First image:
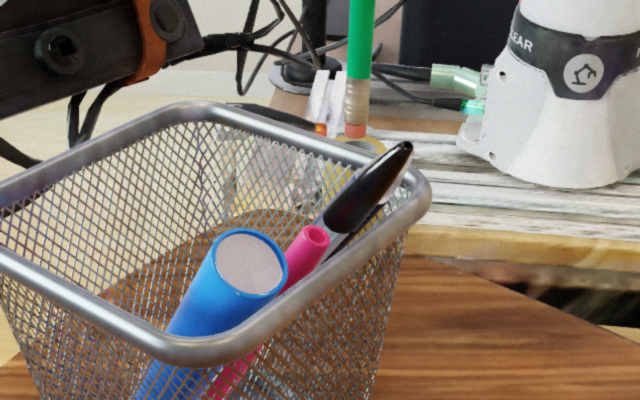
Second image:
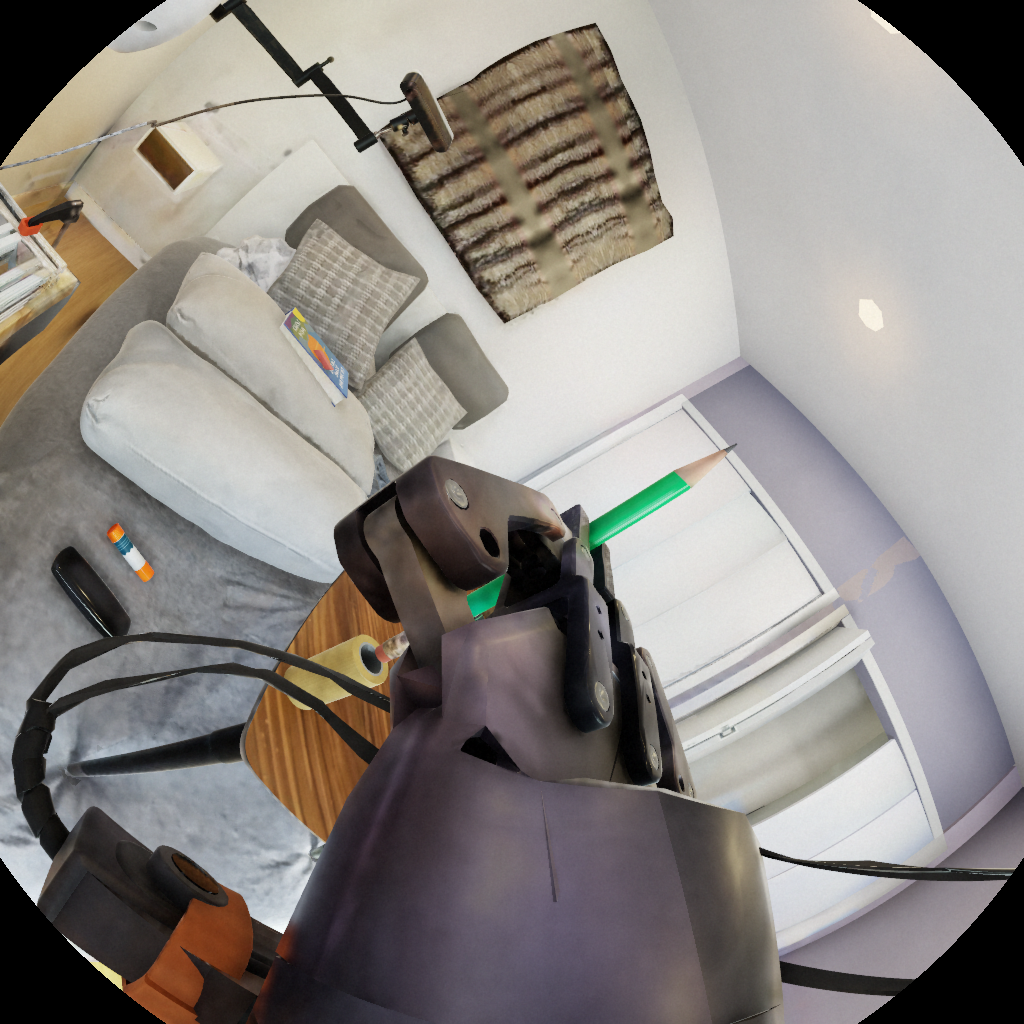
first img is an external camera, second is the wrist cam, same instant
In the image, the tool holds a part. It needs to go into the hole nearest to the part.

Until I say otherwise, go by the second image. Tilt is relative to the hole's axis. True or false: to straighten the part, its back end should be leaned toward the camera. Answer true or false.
false
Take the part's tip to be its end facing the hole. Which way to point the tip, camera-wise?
Toward the camera.
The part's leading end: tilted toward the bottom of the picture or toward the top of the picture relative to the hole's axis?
Down
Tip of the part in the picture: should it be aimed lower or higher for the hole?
higher
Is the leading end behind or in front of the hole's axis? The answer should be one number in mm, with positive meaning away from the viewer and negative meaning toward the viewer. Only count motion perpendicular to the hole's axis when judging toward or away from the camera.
0.1
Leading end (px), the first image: (354, 136)
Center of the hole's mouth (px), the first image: (354, 149)
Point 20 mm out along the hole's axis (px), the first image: (355, 105)
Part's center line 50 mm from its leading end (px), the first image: (363, 13)
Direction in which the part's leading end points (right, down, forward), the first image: [-0.04, 0.89, 0.46]
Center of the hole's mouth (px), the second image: (371, 659)
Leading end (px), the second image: (380, 655)
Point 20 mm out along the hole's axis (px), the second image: (402, 645)
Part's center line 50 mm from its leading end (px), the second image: (459, 610)
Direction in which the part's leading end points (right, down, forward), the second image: [-0.82, 0.53, 0.23]
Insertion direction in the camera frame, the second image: [-0.87, 0.46, 0.19]
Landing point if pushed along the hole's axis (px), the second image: (371, 659)
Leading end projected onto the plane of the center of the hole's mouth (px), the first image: (354, 149)
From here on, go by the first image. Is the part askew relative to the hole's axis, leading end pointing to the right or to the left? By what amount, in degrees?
Left, 2 deg
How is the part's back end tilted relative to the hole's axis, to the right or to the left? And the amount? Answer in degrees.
Right, 2 deg
